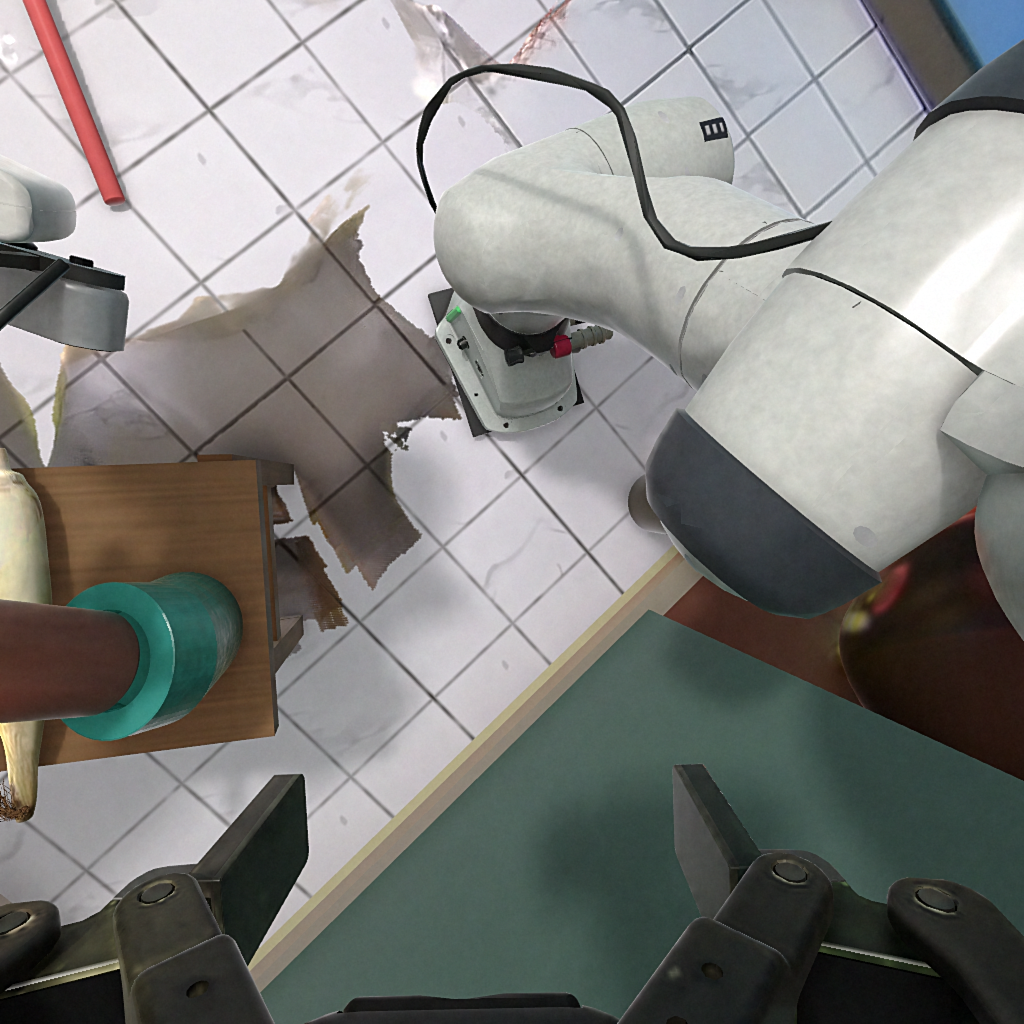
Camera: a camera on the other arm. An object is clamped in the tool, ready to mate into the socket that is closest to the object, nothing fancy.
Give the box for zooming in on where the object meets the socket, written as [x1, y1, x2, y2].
[0, 540, 240, 780]
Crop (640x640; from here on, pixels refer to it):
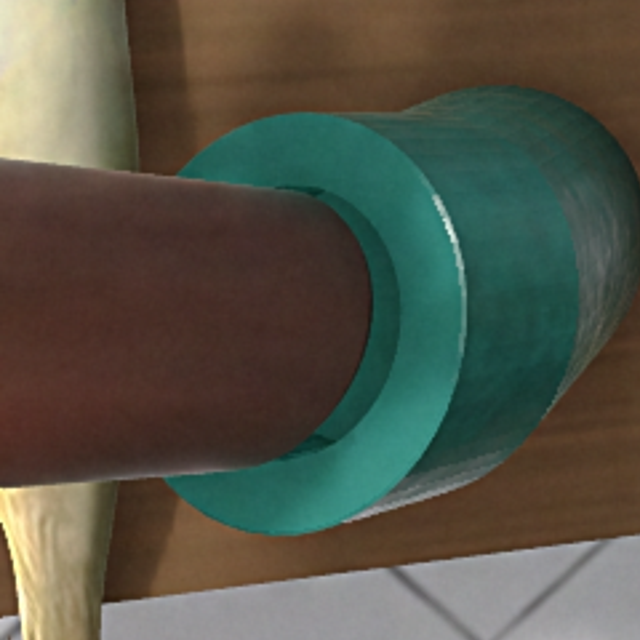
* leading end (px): (265, 327)
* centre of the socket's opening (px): (285, 321)
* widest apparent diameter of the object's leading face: 279 px
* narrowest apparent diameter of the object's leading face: 206 px
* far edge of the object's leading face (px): (157, 342)
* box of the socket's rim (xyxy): [173, 185, 400, 460]
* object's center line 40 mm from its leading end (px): (100, 324)
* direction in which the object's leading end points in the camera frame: [0.23, 0.25, 0.94]
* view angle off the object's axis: 46.9°
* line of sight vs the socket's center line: 45.5°
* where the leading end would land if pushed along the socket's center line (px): (286, 323)
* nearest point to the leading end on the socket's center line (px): (263, 324)
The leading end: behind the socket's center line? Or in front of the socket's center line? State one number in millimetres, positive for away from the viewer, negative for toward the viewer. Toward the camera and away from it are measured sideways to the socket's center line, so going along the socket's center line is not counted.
-0.4
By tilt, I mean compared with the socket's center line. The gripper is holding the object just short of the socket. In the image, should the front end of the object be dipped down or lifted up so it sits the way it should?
up
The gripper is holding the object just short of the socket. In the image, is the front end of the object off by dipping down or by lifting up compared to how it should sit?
down
